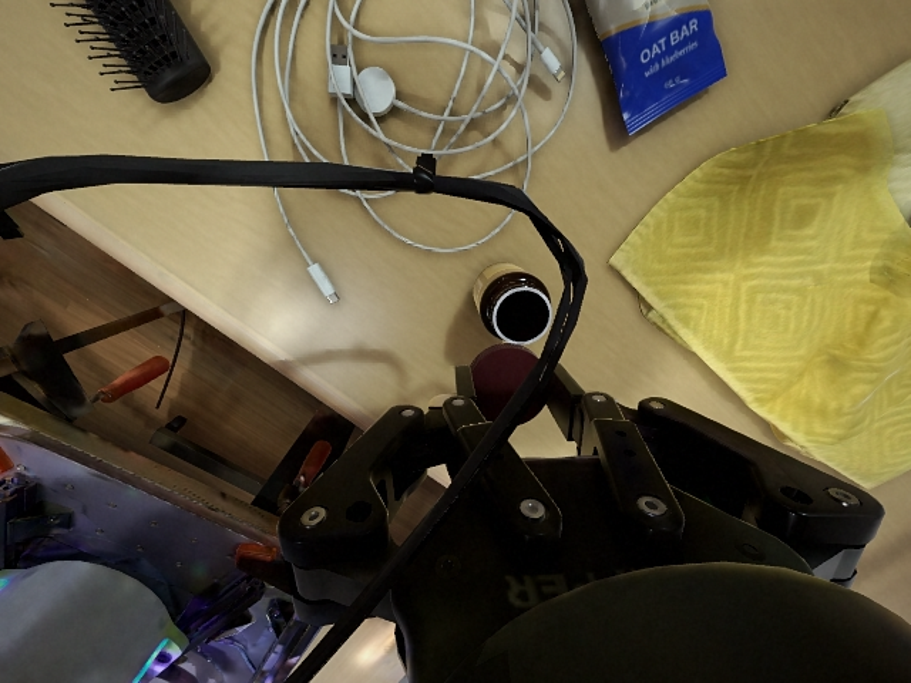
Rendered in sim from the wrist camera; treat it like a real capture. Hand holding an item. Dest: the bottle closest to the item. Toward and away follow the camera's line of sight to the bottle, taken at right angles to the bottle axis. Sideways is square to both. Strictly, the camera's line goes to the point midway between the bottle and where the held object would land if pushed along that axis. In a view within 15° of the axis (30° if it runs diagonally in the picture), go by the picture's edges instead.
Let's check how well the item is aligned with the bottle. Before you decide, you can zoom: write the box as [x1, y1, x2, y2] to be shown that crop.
[390, 240, 610, 460]
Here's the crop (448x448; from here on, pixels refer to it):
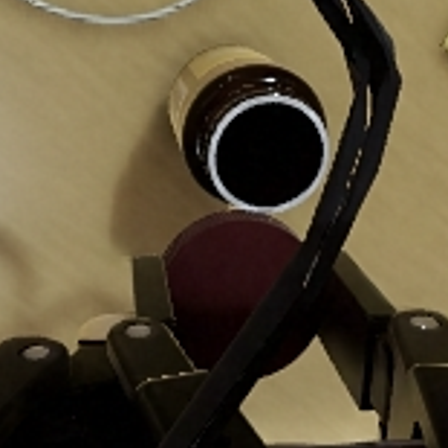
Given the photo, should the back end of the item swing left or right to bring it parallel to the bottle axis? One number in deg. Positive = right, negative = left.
-4
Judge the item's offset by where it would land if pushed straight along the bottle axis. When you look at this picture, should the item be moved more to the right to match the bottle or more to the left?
right
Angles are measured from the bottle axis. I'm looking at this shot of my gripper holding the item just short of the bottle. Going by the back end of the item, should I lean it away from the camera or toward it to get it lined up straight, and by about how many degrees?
Away from the camera, 6°
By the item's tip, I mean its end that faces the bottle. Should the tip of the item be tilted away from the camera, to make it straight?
No
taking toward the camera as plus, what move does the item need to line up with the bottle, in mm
+15.0 mm
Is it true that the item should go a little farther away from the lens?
No
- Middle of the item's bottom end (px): (235, 289)
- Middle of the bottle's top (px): (269, 156)
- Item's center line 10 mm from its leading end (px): (242, 302)
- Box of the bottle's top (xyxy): [208, 95, 329, 213]
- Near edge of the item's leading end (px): (196, 220)
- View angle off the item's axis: 22°
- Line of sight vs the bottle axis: 19°
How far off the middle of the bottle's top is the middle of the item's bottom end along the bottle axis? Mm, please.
Can't tell exactly from this far: roughly 24 to 45 mm. A closer look would settle it.
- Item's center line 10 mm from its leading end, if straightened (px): (241, 307)
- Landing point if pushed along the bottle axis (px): (216, 238)
